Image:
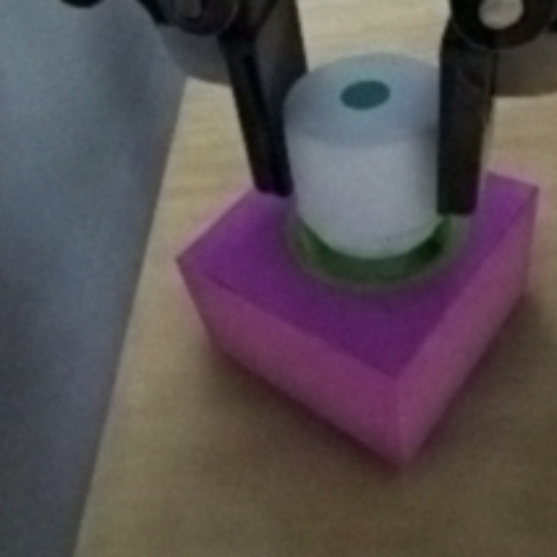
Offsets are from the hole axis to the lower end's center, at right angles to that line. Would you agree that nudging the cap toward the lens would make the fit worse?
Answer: Yes
